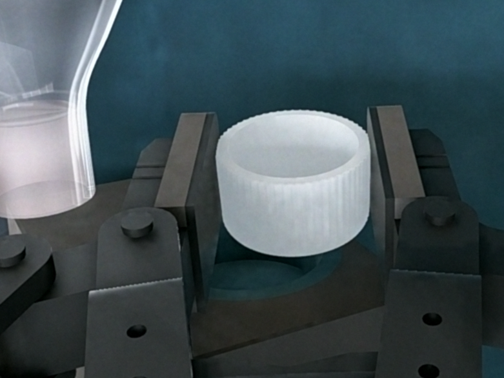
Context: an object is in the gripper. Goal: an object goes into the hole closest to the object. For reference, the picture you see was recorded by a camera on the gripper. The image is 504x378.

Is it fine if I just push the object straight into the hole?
No. Tilt the object's rear end 9 deg away from the viewer, pivoting on its leading end. Move the object 11 mm to the left and 3 mm away from the viewer. Then push it straight in.
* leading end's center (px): (296, 217)
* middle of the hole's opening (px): (244, 251)
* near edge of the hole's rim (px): (243, 290)
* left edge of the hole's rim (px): (166, 254)
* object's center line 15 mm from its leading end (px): (293, 154)
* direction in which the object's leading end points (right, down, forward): [0.02, 0.90, 0.44]
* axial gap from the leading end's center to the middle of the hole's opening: 9 mm
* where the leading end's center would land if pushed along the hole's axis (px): (296, 257)
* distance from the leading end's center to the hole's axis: 12 mm
